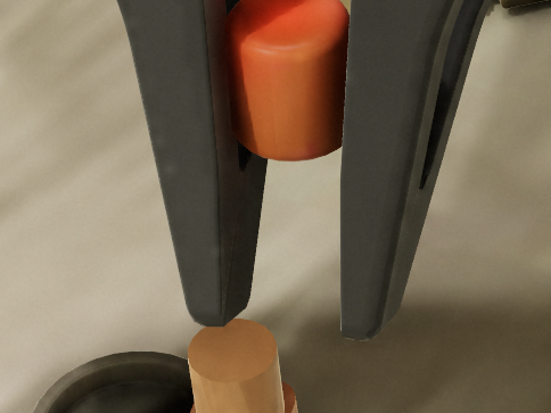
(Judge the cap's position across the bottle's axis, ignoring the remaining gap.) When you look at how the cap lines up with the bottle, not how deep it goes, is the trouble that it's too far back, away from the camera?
No
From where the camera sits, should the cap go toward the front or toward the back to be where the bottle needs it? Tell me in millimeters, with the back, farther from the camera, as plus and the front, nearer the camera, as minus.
+2.3 mm
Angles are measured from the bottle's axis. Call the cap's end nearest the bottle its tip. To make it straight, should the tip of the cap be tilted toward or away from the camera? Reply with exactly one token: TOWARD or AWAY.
AWAY
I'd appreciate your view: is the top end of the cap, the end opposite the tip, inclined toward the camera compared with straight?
No
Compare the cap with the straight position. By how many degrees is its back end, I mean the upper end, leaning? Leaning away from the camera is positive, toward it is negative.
+4.0°
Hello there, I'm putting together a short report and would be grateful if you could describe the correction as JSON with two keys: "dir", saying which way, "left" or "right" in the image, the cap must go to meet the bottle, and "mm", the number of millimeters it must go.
{"dir": "left", "mm": 9.2}
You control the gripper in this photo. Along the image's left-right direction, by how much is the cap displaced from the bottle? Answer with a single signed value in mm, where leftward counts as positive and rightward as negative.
-9.2 mm
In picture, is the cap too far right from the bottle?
Yes
